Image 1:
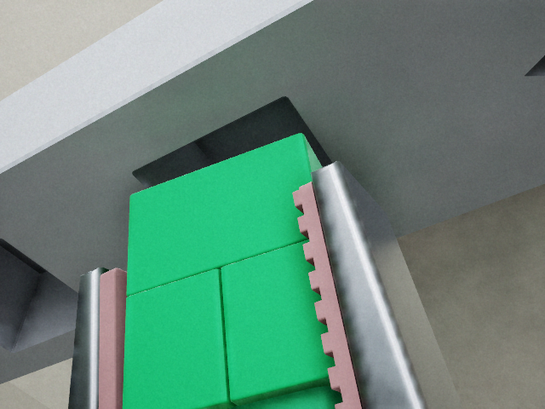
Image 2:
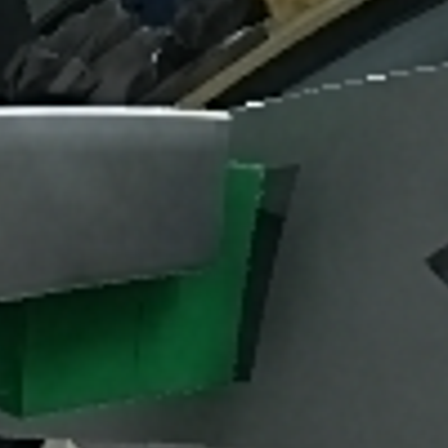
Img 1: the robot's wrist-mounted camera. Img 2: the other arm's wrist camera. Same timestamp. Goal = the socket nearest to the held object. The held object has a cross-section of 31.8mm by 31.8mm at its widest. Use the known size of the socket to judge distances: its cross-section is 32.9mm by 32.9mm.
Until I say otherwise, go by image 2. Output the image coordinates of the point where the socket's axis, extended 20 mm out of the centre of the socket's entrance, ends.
x=121, y=252

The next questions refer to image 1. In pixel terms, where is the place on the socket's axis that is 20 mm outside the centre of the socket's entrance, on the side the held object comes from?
x=252, y=278

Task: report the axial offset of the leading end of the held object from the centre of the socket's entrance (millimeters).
5

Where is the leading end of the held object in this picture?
x=251, y=212

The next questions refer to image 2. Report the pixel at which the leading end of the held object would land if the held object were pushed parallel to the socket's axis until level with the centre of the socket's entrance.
x=215, y=274

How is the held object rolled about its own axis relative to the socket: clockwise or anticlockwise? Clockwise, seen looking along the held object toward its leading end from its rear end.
Clockwise

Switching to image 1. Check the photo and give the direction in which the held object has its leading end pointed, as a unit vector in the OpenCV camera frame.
[-0.11, -0.81, 0.58]

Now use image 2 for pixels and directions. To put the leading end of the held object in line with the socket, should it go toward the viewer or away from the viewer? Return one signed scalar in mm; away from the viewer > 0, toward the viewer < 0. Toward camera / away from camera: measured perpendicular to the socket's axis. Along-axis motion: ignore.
0

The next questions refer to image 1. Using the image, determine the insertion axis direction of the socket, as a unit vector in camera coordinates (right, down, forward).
[-0.01, -0.71, 0.71]

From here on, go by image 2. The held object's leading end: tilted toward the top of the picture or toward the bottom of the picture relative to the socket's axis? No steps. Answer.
Up

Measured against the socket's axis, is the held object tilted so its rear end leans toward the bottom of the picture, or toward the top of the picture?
Down

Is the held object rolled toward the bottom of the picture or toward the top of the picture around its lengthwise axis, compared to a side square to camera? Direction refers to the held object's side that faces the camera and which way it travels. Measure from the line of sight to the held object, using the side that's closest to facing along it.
Down

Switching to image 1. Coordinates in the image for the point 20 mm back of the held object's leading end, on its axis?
x=262, y=311

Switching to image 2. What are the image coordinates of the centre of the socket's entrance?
x=215, y=276

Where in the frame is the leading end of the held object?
x=193, y=268

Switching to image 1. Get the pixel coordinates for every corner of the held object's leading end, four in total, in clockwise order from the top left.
x=128, y=194, x=302, y=131, x=356, y=226, x=214, y=271

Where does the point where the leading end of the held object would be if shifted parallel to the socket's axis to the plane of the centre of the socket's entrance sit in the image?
x=251, y=193

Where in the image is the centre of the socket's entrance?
x=253, y=194
